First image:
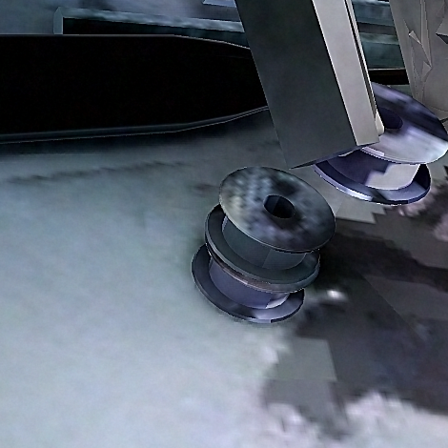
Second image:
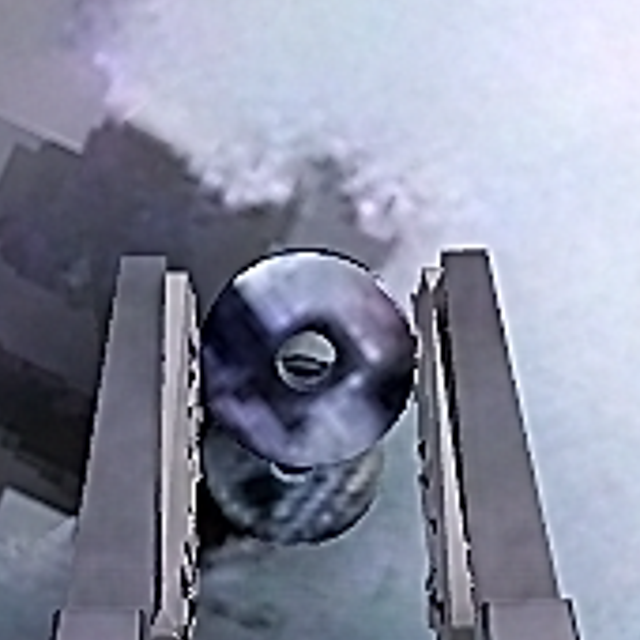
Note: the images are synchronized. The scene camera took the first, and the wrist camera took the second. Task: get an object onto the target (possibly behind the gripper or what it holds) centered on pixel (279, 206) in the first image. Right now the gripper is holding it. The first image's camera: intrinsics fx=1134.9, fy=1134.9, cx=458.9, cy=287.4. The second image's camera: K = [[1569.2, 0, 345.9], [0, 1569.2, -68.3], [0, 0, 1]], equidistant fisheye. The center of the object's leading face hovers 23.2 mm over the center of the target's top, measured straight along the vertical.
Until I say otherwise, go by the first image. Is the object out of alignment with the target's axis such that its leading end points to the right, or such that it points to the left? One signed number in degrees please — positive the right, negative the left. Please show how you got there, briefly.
Leading end at (366, 163)
10 mm back along its center line: (387, 112)
If it were straight, that would be at (390, 116)
The difference has a component of 4.7 px to the left
At about 6.46 px/mm, that's 4.7 / 6.46 = 0.7 mm
Its rear end leans asin(0.7 / 10) = 4° that way, so its leading end points to the right
Answer: 4

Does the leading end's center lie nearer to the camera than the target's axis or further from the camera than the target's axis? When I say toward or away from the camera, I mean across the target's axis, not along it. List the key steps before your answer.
Leading end at (366, 163), target at (279, 206)
Gap along the axis ≈ 23.2 mm
Pushed straight on, it lands at (315, 263)
Its miss has a component of 35.3 px nearer to the camera
Scale that way ≈ 3.53 px/mm
Offset = 35.3 / 3.53 = 10.0 mm
Answer: nearer

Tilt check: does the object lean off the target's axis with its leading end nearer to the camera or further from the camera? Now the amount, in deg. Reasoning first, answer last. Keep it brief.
If it were straight, the object would be seen about 56° from end-on
It's seen about 60° from end-on
Its rear end leans 60 - 56 = 4° further from the camera, so its leading end points nearer to the camera
Answer: nearer, 4°

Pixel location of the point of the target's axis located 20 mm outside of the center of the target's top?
(319, 121)

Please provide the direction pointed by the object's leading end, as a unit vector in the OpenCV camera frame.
[-0.37, 0.74, 0.56]

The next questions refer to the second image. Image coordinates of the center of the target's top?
(293, 458)

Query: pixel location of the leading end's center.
(306, 350)

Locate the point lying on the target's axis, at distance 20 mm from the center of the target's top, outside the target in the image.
(292, 477)

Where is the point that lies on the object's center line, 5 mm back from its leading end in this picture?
(306, 356)

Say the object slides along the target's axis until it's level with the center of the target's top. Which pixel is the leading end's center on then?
(306, 344)
